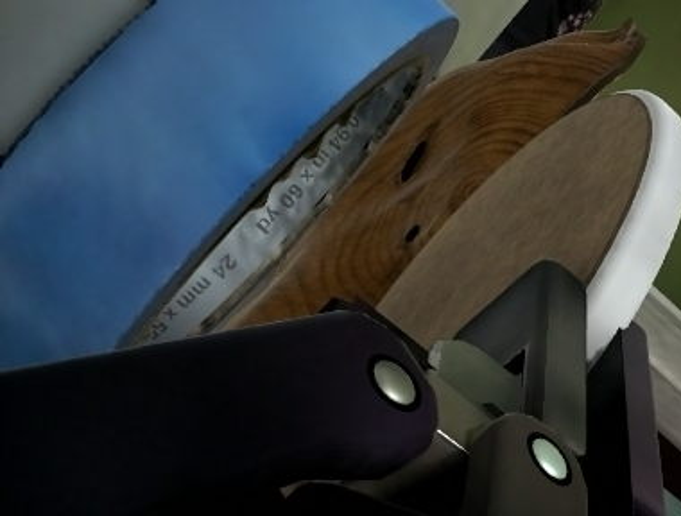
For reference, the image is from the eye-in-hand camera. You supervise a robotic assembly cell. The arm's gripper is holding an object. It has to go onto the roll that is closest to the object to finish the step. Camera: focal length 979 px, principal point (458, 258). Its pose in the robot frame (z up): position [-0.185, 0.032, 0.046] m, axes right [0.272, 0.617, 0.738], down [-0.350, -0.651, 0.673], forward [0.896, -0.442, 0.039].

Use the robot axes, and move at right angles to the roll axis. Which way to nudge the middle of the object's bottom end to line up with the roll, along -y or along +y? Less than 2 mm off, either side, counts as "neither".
-y
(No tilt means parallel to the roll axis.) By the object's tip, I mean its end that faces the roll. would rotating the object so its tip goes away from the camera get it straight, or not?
yes
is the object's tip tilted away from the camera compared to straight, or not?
no
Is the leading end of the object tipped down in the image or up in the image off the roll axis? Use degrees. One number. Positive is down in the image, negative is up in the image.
+4
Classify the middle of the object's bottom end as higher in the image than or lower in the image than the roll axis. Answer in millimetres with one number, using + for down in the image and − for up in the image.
-9.7
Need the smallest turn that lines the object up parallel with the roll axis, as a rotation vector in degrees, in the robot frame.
[-2, -12, 0]
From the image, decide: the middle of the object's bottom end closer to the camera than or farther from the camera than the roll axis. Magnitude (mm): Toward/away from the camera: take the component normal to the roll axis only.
Hard to tell from this view: somewhere between 1.0 mm farther and 12.0 mm farther. I'd look again from closer, or from another side.
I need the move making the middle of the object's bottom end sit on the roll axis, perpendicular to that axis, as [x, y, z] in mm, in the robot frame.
[-9.6, -5.7, 0.0]
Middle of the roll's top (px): (275, 231)
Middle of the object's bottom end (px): (444, 309)
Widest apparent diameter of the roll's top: 583 px
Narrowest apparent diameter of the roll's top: 70 px
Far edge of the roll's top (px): (298, 244)
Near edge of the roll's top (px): (234, 209)
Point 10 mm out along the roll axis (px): (318, 270)
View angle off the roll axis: 83°
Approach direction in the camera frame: [-0.74, -0.67, -0.04]
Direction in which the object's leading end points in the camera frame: [-0.75, -0.61, -0.24]
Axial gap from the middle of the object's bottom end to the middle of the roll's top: 31.0 mm
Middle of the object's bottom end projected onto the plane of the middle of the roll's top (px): (316, 193)
